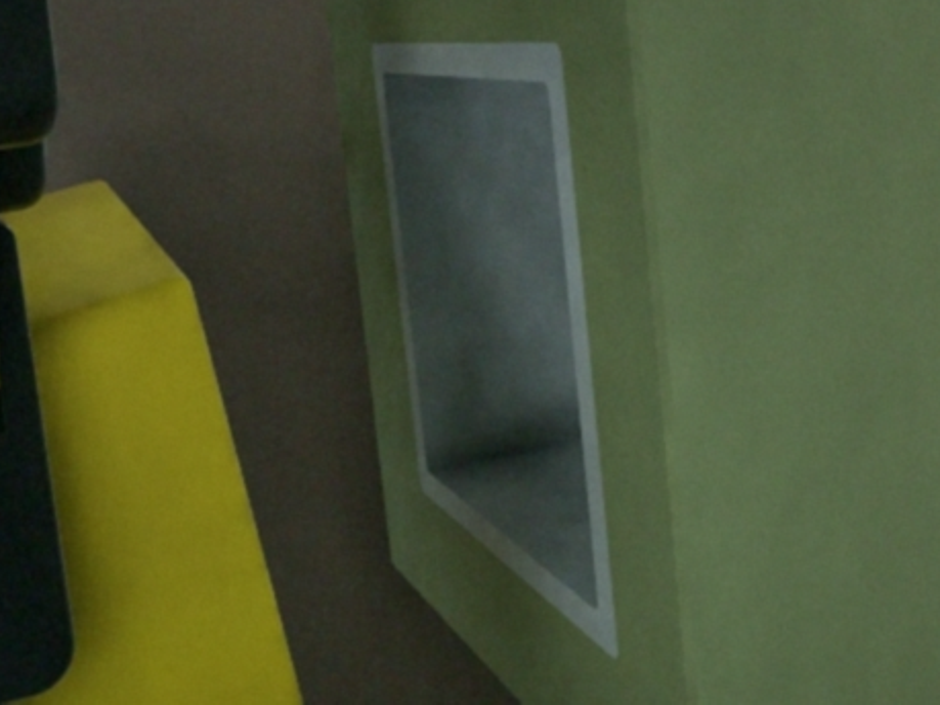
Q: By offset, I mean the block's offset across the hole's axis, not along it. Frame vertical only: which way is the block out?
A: Toward the bottom
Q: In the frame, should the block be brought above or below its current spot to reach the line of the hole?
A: Above
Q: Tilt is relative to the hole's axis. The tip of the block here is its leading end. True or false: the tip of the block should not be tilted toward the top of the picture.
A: True
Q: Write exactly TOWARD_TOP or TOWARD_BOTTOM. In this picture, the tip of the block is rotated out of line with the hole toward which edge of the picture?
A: TOWARD_TOP
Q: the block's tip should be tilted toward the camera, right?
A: no
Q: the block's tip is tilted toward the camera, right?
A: yes
